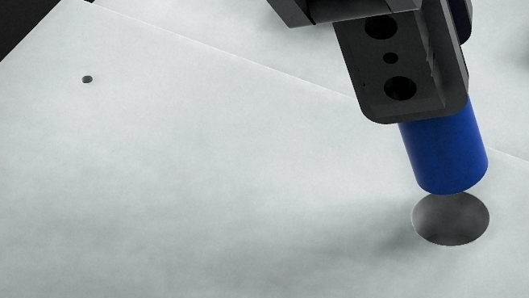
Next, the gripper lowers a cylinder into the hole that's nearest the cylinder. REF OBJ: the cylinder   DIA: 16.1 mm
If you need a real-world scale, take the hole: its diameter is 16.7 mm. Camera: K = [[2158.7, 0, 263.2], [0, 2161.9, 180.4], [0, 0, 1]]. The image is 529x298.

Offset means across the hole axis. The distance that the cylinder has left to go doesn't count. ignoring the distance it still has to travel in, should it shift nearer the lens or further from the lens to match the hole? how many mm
nearer the lens, 2.8 mm
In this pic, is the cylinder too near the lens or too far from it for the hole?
Too far
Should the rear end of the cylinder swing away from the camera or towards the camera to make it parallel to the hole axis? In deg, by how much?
Towards, 1.7 degrees
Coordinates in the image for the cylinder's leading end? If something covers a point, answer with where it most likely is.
[452, 170]
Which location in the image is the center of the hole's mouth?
[450, 217]
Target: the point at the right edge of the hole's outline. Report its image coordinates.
[489, 218]
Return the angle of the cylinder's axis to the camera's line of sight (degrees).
48.4 degrees
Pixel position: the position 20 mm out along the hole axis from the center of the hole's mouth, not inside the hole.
[451, 151]
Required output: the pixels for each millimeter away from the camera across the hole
3.3
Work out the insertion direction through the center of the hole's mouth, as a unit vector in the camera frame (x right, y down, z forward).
[0.05, 0.71, 0.71]
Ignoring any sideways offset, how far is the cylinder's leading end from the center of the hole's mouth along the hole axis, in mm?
11.7 mm
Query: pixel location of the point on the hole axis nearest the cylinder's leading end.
[450, 179]
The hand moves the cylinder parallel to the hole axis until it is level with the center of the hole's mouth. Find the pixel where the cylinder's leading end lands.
[451, 208]
